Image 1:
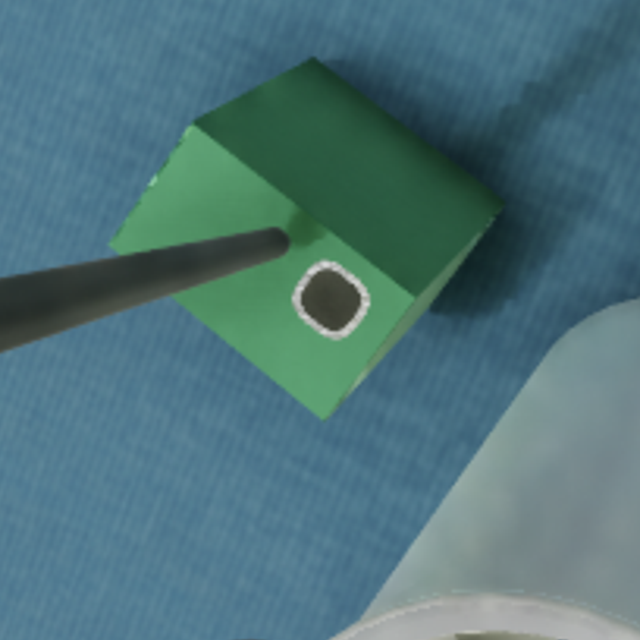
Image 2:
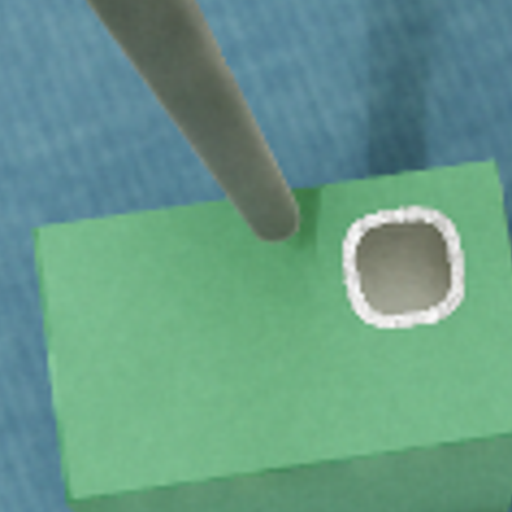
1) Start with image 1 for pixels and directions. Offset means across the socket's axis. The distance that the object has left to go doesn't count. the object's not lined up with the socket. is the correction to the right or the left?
to the right
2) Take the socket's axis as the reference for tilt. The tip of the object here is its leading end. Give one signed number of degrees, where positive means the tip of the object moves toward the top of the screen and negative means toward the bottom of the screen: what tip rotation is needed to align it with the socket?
7
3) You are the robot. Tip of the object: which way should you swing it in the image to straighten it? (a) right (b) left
b
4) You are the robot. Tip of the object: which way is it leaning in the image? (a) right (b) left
a
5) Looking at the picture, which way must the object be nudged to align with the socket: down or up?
Down
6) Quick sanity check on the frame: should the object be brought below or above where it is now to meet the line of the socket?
Below
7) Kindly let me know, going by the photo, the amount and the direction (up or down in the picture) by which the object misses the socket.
Up, 7.1 mm
